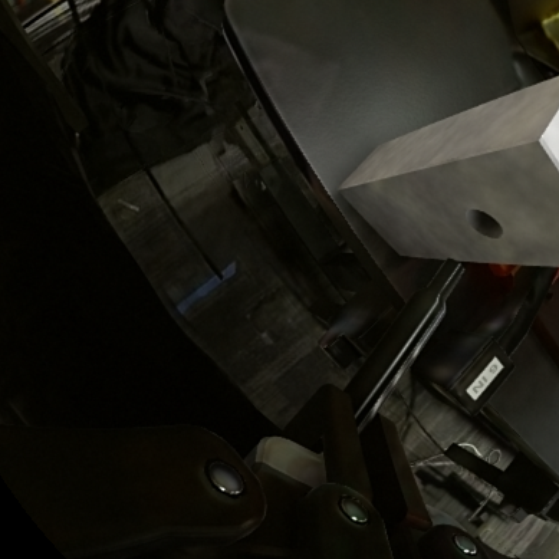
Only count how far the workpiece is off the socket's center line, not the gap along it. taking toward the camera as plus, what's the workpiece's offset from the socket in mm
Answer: -8.6 mm

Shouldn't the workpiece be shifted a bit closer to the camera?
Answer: Yes
